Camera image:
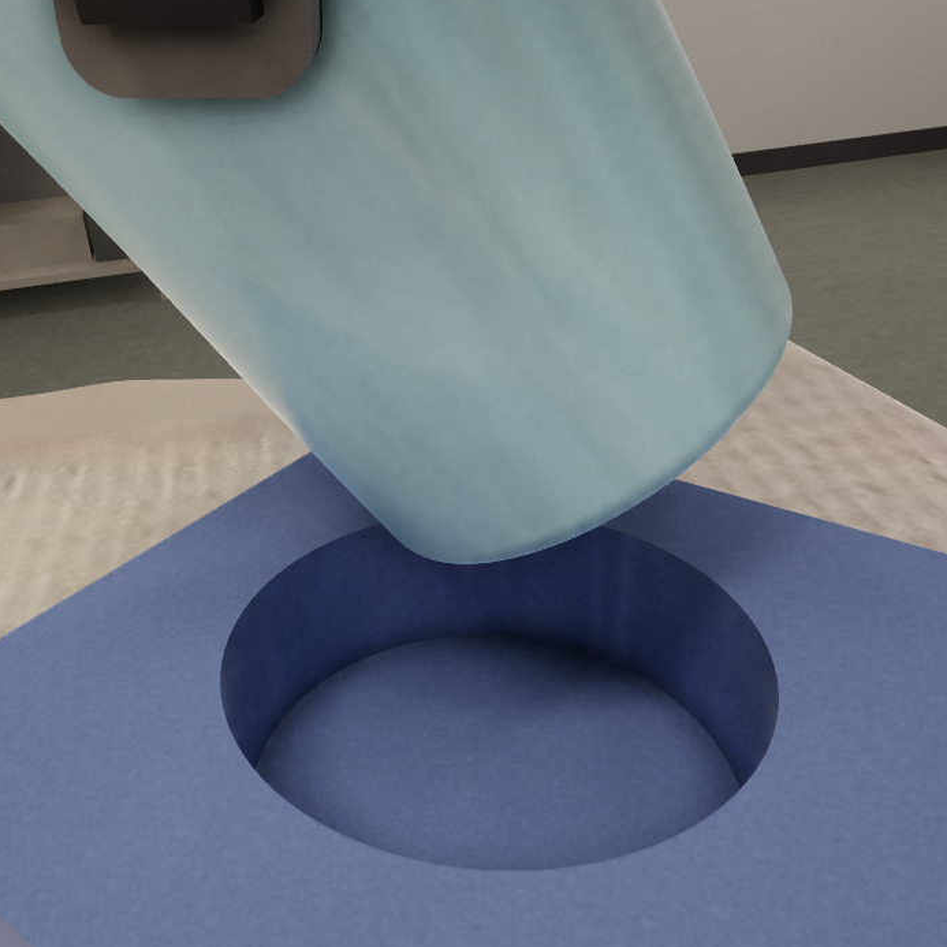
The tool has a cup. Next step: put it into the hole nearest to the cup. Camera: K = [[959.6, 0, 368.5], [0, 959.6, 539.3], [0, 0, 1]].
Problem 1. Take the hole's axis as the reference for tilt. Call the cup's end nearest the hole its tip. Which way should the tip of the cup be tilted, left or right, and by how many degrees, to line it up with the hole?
Left, 33 degrees
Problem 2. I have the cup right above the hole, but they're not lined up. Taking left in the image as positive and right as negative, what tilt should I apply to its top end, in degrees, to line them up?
-33°
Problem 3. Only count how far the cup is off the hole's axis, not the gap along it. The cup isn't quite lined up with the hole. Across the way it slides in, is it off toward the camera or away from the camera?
away
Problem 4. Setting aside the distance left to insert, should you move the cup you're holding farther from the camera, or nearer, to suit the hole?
Nearer
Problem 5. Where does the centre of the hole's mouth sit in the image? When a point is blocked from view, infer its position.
[487, 648]
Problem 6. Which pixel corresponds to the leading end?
[581, 422]
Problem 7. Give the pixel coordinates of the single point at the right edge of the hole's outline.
[774, 661]
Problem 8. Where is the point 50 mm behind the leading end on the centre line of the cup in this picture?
[385, 136]
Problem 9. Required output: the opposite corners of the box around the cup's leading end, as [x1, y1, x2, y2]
[412, 287, 794, 570]
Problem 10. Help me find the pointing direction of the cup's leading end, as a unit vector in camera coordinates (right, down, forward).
[0.60, 0.70, 0.39]
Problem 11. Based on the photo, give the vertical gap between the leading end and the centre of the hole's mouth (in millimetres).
20 mm
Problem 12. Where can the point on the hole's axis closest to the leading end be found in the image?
[486, 527]
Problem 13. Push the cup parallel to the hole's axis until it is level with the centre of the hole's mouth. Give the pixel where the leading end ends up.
[576, 533]
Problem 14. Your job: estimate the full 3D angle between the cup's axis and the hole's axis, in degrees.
33°
